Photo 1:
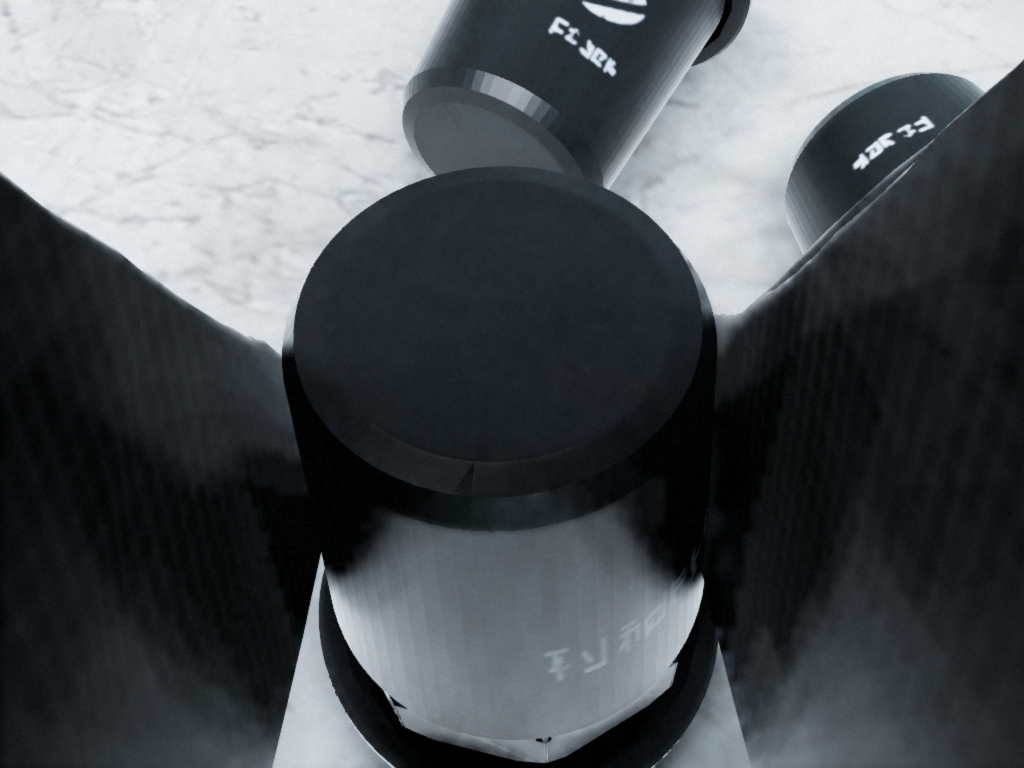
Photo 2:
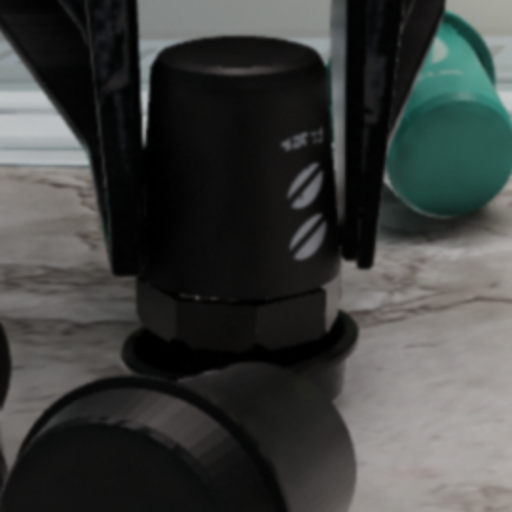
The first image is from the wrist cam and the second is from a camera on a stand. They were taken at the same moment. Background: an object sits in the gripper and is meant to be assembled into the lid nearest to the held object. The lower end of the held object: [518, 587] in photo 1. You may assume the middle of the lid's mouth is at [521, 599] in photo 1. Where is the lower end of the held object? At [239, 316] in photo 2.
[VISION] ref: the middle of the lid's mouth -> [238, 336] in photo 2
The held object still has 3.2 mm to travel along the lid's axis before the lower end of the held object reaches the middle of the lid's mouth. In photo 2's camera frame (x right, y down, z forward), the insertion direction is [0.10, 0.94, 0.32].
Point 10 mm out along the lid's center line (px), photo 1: [528, 555]
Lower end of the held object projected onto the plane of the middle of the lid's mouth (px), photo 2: [241, 335]
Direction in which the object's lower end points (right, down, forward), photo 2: [0.01, 0.94, 0.33]
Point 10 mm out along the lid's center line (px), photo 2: [232, 274]
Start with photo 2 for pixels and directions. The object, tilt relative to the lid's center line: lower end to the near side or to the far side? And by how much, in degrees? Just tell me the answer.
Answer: 1.0° to the far side
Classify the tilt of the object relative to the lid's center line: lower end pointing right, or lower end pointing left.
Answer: Left
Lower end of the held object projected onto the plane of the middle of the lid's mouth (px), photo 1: [516, 601]
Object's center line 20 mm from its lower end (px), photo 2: [238, 190]
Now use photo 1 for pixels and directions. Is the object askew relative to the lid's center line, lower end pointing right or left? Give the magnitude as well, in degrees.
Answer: 5.5° right
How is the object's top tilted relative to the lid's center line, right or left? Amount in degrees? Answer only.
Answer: 5.5° left
